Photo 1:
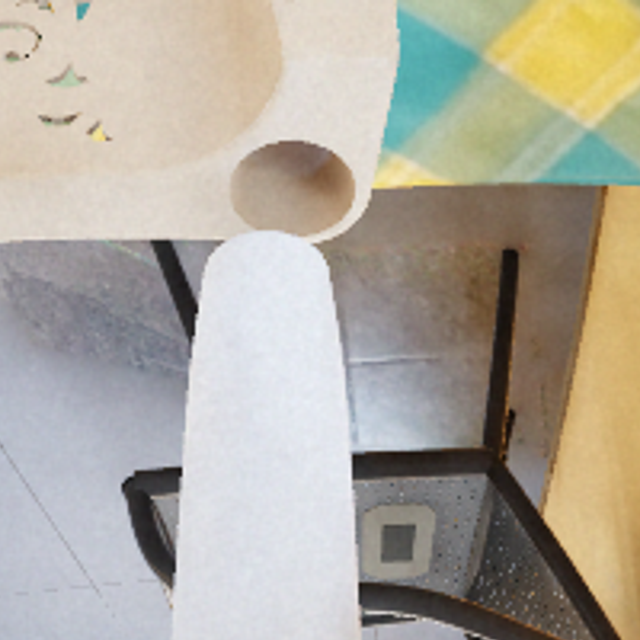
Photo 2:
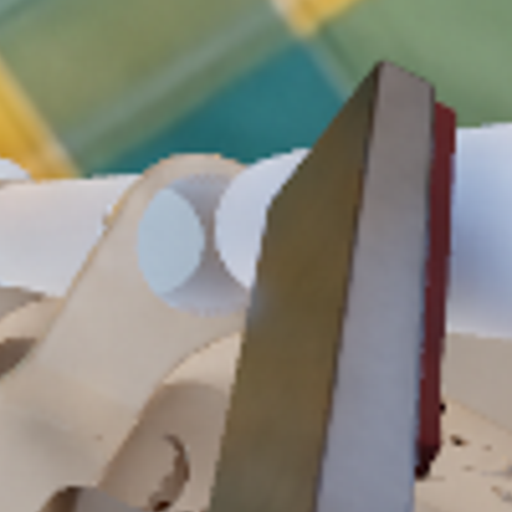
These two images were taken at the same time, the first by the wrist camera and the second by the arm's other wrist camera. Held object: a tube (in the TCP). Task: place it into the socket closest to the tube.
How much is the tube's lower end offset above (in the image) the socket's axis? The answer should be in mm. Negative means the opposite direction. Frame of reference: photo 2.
2
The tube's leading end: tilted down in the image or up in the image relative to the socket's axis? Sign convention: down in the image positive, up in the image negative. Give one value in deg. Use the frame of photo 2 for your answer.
0
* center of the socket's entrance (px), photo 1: [292, 190]
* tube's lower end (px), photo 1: [266, 275]
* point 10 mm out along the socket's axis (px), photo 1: [294, 234]
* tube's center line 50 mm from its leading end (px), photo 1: [265, 637]
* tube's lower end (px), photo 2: [284, 227]
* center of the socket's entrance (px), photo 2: [208, 245]
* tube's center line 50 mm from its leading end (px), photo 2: [444, 231]
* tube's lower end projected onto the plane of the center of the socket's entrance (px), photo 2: [250, 226]
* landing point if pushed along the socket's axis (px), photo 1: [265, 213]
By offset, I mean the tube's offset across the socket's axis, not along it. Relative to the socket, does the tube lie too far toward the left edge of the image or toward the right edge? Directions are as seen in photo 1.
It lies too far toward the left edge.
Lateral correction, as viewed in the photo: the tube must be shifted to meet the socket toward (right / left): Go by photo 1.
Right
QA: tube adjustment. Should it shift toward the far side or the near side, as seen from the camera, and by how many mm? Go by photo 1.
Near side, 4 mm
